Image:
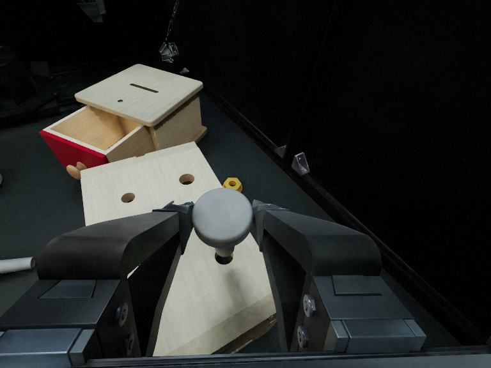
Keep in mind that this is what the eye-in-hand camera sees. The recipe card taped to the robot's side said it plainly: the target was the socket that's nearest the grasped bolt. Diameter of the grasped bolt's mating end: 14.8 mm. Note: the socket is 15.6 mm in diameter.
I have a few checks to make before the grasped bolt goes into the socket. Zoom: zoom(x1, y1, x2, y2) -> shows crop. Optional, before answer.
zoom(170, 180, 290, 300)
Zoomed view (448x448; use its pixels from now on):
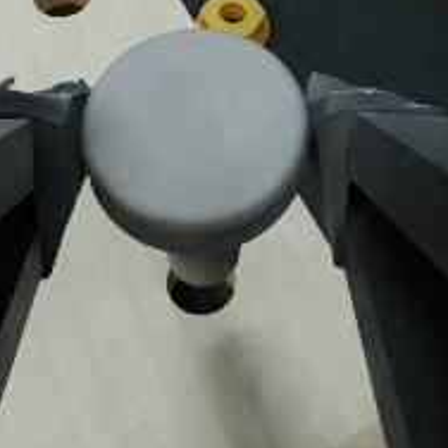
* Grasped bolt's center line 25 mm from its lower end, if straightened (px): [204, 188]
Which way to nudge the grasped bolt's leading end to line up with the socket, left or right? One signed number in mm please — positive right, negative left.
-0.3
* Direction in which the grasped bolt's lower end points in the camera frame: [-0.05, 0.58, 0.81]
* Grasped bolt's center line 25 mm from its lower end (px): [200, 200]
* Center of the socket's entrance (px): [201, 280]
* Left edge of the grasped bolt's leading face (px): [167, 251]
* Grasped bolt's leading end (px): [203, 251]
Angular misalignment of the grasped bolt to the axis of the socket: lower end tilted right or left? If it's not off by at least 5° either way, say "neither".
neither
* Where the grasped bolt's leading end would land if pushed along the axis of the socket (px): [202, 298]
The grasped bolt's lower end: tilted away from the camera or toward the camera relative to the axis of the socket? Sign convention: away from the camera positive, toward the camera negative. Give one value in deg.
+5
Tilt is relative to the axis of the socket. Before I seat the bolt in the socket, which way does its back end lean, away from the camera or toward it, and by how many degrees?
Toward the camera, by 5 degrees.
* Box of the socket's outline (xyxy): [166, 248, 236, 315]
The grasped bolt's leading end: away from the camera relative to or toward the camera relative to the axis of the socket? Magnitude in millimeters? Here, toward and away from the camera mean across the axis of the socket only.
4.2 mm toward
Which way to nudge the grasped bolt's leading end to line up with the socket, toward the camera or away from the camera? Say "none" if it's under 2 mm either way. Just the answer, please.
Away
